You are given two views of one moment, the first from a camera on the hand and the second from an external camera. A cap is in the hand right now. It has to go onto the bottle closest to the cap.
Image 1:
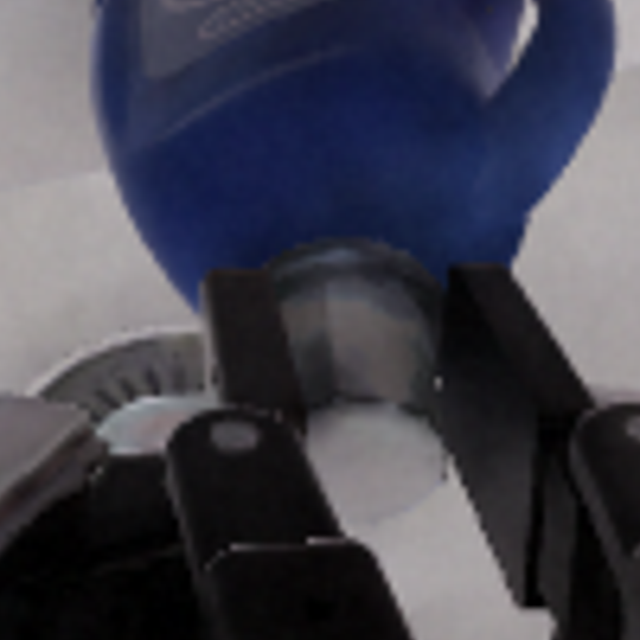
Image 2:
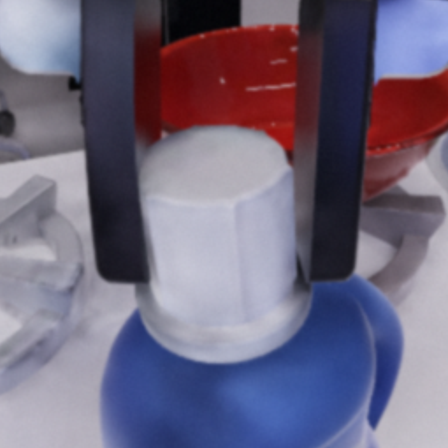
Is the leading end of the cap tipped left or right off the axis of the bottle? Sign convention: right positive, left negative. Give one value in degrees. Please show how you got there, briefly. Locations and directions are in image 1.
Leading end at (339, 321)
20 mm back along its center line: (353, 440)
If it were straight, that would be at (358, 440)
The difference has a component of 4.7 px left
At about 9.22 px/mm, that's 4.7 / 9.22 = 0.5 mm
Its tail end leans asin(0.5 / 20) = 1° that way, so its leading end points right
=> +1

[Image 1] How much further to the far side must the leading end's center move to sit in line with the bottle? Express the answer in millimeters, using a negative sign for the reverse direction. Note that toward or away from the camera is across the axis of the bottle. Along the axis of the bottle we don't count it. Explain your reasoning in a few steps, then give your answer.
Image 1: leading end at (339, 321), bottle at (348, 285)
Image 2: leading end at (224, 295), bottle at (235, 304)
Let g be the gap along the axis, d the offset away from image 1's camera, and s the offset to the right in image 1
s ≈ -1.8 mm
In image 1 it looks 4.2 mm out along the axis: 0.64 g + 0.77 d + 0.01 s = 4.2
In image 2 it looks 1.5 mm out along the axis: 0.69 g - 0.72 d + 0.13 s = 1.5
Solving: g = 4.4 mm, d = 1.8 mm
=> -1.8

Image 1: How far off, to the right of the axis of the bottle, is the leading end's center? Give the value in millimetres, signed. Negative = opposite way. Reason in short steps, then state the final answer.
Leading end at (339, 321), bottle at (348, 285)
Gap along the axis ≈ 4.4 mm
Pushed straight on, it lands at (335, 298)
Its miss has a component of 15.2 px left
Scale that way ≈ 8.25 px/mm
Offset = 15.2 / 8.25 = 1.8 mm
=> -1.8

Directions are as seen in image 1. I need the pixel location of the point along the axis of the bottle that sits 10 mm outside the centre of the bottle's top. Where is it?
(358, 339)

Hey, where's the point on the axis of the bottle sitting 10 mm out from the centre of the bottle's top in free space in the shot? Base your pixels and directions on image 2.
(232, 258)

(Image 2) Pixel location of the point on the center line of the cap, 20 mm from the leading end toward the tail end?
(212, 184)

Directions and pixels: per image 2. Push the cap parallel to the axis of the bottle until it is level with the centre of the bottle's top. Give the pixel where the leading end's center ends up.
(226, 315)

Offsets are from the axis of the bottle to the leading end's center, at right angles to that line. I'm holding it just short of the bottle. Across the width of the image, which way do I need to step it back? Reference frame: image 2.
To the right.

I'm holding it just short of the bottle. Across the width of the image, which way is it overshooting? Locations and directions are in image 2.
To the left.
